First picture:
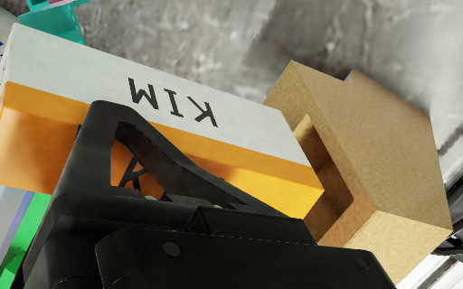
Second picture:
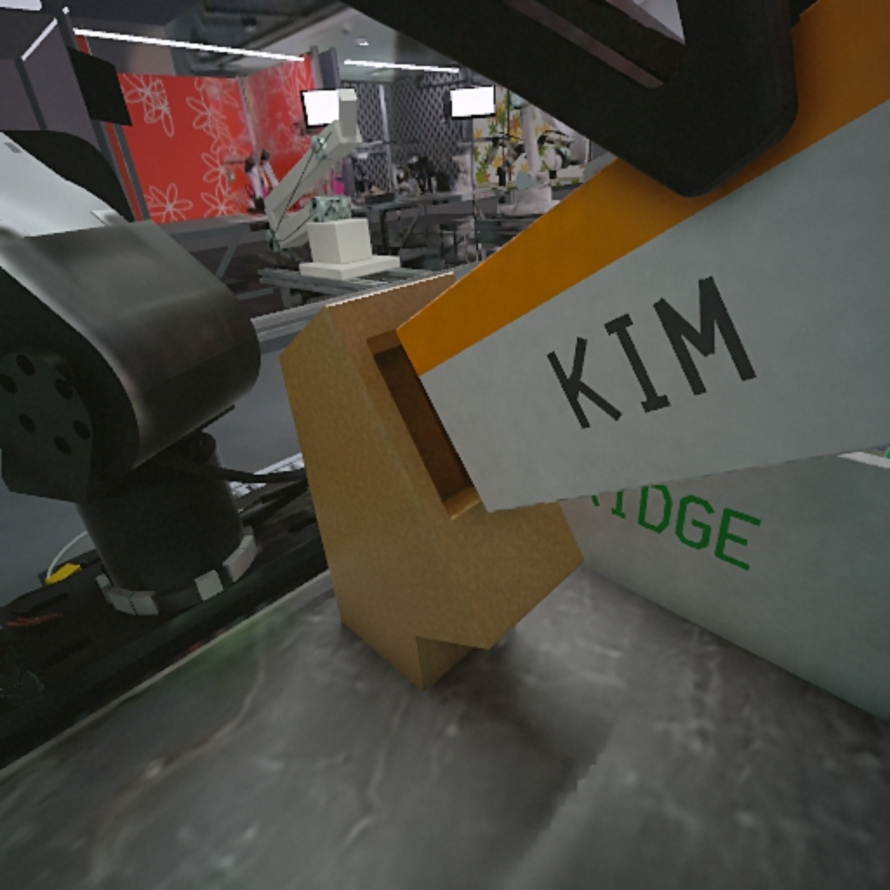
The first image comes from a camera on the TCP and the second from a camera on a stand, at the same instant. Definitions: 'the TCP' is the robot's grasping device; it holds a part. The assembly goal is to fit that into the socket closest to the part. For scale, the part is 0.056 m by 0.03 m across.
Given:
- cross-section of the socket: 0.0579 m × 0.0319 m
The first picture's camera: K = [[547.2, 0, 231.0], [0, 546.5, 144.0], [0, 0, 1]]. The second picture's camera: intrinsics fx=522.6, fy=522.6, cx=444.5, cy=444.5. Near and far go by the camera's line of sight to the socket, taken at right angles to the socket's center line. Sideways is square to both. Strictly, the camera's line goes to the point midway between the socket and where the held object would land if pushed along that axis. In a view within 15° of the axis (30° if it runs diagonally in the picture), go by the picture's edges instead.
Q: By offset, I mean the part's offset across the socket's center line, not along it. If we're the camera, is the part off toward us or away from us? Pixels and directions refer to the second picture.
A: away from us

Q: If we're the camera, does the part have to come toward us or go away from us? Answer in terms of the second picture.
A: toward us

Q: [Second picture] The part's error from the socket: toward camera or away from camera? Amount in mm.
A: Away from camera, 1.5 mm.

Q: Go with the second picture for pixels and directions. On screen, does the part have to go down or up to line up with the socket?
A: Up

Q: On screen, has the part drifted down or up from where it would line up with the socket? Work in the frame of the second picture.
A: Down

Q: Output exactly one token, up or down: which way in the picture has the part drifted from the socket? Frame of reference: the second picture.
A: down

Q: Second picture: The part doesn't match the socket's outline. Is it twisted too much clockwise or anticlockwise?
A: anticlockwise

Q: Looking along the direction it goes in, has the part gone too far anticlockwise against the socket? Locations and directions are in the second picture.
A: Yes
